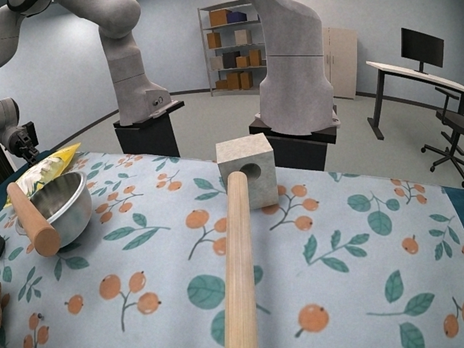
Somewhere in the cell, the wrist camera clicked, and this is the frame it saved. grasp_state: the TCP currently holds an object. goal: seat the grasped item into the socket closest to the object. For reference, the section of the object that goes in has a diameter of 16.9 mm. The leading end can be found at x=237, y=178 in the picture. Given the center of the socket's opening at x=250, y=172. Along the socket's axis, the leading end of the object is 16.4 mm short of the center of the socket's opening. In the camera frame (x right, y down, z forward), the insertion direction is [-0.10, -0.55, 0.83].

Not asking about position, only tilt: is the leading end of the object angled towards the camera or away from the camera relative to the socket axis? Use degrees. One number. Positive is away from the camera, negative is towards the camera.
-3
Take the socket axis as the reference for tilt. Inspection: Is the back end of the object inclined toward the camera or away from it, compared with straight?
The back end is inclined 3° away from the camera.
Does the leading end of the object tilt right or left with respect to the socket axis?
right
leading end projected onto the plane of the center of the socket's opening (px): x=235, y=168
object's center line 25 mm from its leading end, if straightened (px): x=241, y=196
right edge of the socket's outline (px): x=261, y=169
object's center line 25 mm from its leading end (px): x=237, y=198
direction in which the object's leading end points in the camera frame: [0.00, -0.62, 0.79]
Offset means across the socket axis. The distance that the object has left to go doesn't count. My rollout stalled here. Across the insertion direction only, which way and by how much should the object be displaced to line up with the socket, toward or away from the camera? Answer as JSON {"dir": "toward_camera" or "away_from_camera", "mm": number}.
{"dir": "away_from_camera", "mm": 9}
